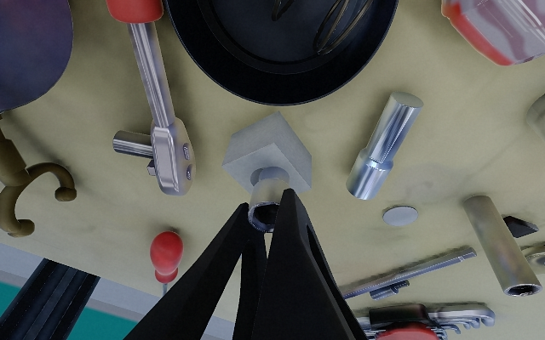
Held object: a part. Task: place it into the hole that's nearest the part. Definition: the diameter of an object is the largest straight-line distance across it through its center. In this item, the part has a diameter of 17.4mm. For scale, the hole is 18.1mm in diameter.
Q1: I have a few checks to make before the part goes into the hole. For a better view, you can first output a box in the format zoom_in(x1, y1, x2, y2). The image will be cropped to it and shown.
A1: zoom_in(210, 160, 330, 280)
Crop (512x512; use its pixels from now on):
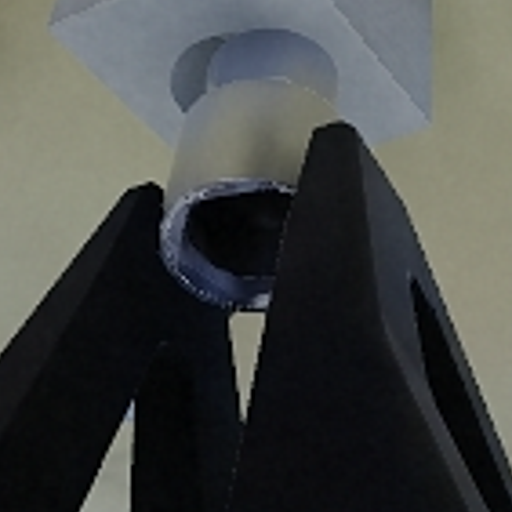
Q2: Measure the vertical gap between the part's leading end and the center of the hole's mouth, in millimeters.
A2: 1 mm
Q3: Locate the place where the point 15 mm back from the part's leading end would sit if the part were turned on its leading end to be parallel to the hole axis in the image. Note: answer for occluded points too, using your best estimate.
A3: (258, 192)
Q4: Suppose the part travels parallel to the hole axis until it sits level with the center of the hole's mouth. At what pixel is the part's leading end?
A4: (274, 71)
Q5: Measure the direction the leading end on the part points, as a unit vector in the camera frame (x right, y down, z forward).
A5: [0.08, -0.59, 0.80]
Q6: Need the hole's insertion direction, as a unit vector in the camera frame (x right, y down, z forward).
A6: [0.10, -0.71, 0.70]
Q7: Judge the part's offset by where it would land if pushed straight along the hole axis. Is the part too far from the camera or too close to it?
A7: Too close to the camera, by 4 mm.
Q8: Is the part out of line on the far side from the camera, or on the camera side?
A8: On the camera side, 4 mm.
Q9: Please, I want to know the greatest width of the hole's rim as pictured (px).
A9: 165 px
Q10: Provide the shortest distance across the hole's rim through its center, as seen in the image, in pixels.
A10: 109 px
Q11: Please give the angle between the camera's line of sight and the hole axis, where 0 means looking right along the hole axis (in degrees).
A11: 48.3 degrees
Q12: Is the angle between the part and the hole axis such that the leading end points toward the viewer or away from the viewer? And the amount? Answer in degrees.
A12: away, 9.3 degrees
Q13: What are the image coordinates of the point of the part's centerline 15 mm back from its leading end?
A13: (261, 176)
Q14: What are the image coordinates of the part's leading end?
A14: (273, 80)
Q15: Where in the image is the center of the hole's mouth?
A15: (251, 90)
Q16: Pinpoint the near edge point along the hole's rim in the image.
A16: (258, 33)
